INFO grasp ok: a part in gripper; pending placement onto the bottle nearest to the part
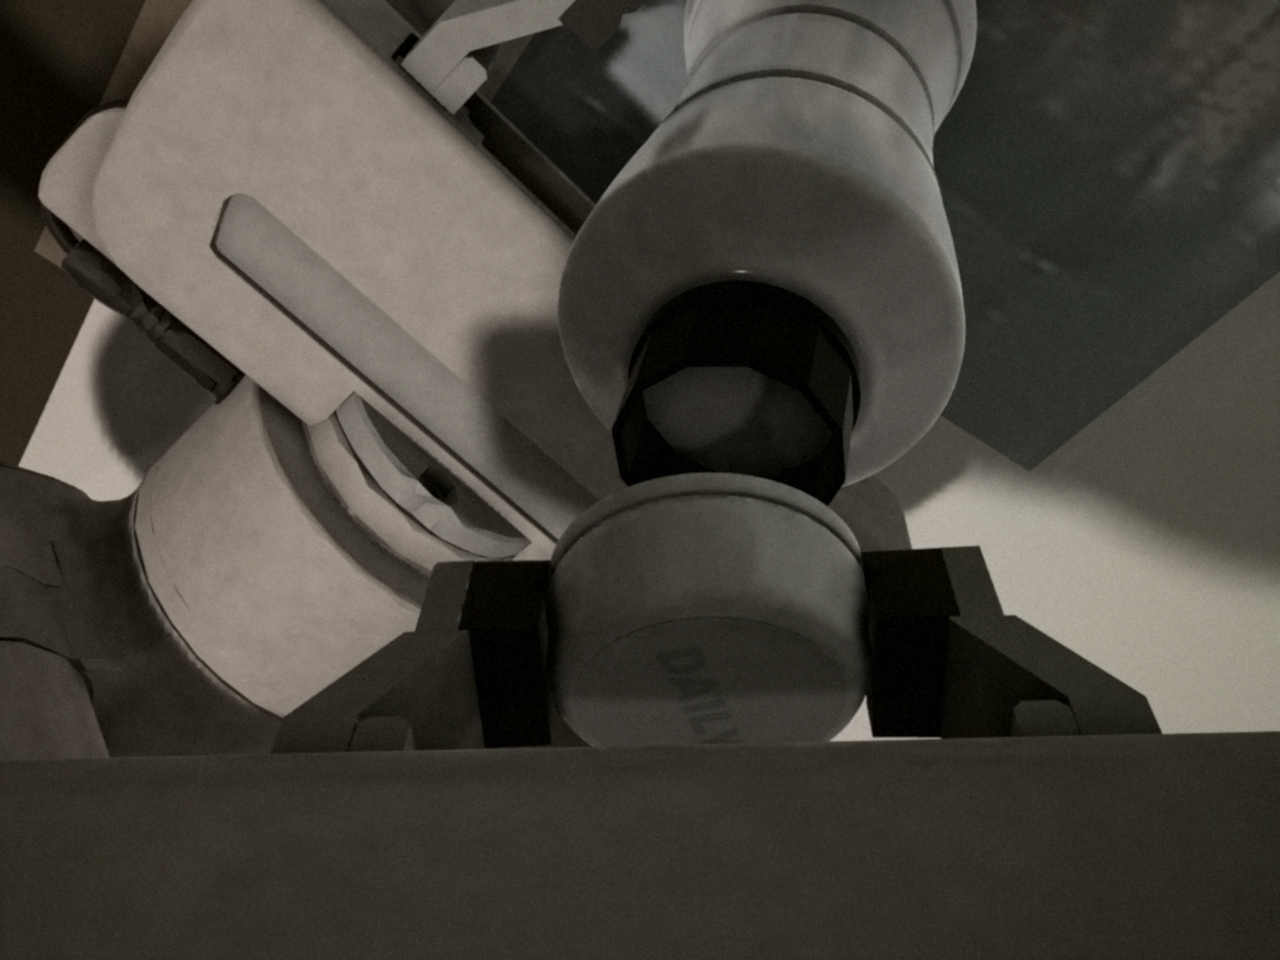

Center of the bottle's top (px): (728,455)
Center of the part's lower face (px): (705,577)
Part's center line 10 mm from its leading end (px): (707,640)
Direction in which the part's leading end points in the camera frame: [0.00, -0.73, 0.68]
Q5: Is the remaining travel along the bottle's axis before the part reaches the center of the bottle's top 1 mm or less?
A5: No
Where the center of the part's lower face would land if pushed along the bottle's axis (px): (737,441)
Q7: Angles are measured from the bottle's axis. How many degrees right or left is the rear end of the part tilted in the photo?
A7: 12° right.
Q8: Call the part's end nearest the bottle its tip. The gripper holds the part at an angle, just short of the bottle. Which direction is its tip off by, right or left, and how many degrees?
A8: Left, 12 degrees
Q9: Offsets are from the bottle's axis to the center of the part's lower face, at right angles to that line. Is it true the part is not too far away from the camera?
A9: Yes
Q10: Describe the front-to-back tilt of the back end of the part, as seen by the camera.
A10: Leaning away from the camera
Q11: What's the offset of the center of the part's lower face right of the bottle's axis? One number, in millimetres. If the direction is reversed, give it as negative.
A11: 0.8
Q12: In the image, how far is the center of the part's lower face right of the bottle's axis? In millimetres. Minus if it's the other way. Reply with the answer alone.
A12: 0.8
